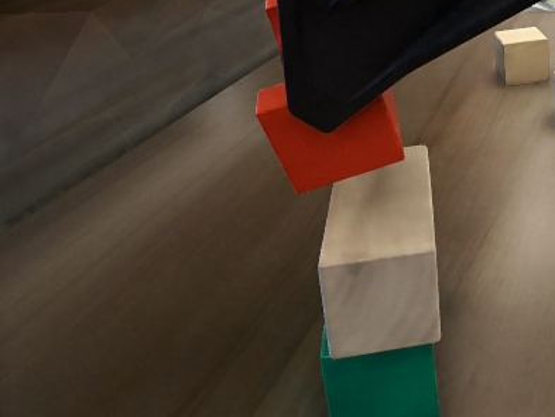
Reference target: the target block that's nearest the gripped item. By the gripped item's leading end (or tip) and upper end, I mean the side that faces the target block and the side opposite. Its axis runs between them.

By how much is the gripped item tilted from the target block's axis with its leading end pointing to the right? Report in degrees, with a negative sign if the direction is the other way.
+12
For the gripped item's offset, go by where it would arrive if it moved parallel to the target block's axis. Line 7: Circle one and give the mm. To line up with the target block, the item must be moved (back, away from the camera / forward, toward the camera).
Forward, toward the camera, 14.1 mm
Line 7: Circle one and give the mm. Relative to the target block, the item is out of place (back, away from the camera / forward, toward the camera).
Back, away from the camera, 14.1 mm
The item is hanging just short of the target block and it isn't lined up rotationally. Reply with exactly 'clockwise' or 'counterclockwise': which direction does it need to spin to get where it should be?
clockwise
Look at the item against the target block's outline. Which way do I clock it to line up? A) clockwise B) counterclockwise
A
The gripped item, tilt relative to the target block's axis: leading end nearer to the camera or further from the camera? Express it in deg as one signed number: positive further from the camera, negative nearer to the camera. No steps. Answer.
+16
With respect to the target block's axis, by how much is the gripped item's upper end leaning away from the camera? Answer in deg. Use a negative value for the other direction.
-16
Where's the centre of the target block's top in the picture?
[380, 195]
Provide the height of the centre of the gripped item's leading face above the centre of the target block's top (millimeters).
22.9
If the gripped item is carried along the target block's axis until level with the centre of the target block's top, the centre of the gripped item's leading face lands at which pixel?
[355, 176]
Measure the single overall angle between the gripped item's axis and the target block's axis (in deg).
20
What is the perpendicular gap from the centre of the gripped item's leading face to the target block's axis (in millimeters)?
15.4
